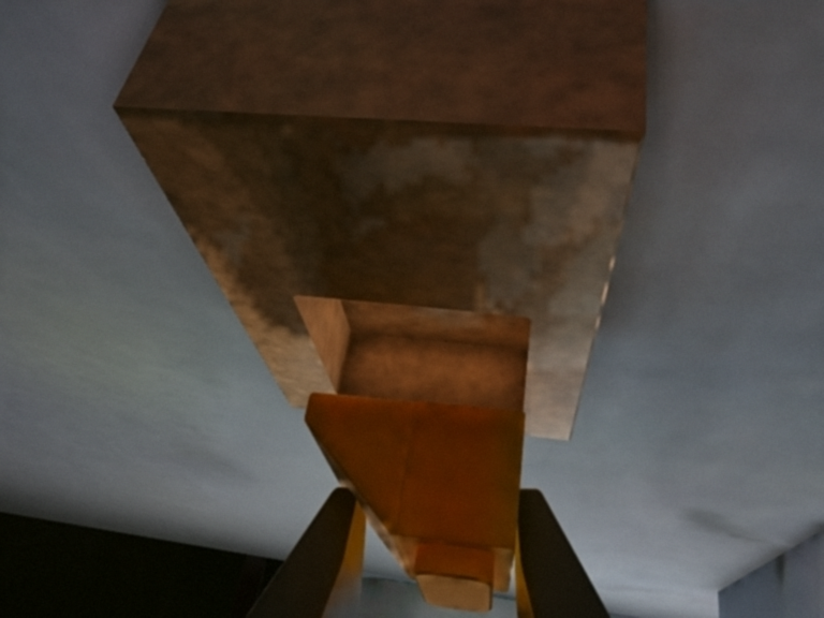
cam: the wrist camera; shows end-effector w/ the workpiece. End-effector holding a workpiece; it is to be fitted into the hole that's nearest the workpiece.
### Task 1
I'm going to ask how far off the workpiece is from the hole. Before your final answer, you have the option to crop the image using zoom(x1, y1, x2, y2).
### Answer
zoom(130, 138, 610, 618)
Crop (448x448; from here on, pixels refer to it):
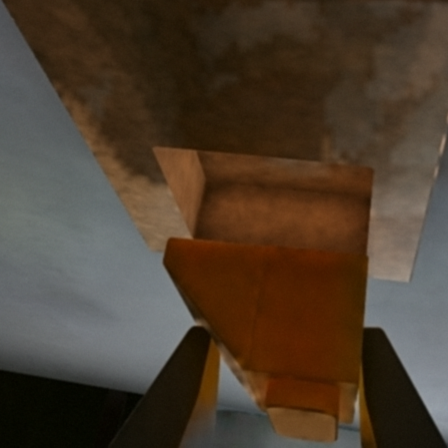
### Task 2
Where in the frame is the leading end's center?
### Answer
(273, 281)
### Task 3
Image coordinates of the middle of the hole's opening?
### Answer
(269, 208)
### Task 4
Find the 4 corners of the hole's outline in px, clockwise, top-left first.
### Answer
(150, 146), (374, 166), (366, 259), (192, 239)
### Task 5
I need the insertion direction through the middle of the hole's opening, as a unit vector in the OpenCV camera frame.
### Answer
[0.17, -0.85, 0.50]
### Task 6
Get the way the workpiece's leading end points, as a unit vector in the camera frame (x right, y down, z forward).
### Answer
[0.14, -0.85, 0.50]
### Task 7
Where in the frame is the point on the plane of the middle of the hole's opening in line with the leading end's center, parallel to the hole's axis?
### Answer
(284, 218)
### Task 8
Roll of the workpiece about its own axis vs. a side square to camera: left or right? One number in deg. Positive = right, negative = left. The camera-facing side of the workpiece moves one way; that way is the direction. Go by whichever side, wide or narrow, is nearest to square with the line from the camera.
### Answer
-7
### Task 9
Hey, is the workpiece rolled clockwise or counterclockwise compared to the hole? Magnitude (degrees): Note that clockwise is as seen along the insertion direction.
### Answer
Clockwise, 1°
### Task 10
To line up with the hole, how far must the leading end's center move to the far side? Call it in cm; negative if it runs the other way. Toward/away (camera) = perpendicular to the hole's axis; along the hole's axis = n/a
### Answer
-0.3
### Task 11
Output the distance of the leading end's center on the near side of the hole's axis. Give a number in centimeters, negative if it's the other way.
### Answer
-0.3
